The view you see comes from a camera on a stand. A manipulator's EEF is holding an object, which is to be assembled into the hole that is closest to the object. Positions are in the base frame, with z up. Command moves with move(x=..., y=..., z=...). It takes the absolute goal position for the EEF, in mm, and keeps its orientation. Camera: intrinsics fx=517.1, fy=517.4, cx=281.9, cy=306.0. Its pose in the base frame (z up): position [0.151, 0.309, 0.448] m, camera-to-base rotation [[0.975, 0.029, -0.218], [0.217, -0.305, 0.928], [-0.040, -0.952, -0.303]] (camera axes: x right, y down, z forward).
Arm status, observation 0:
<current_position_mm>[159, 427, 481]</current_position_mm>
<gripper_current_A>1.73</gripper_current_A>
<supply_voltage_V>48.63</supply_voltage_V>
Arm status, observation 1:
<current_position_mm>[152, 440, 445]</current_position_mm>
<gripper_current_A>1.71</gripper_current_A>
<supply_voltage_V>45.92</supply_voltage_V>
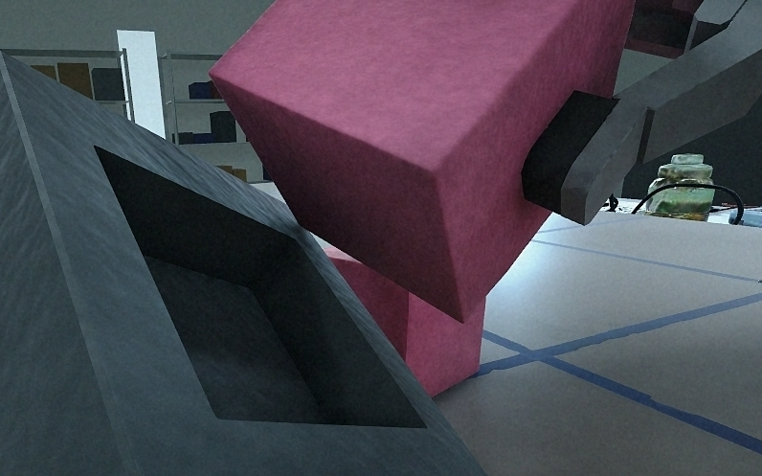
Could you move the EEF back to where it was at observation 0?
move(x=159, y=427, z=481)
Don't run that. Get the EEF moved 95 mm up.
move(x=152, y=440, z=540)
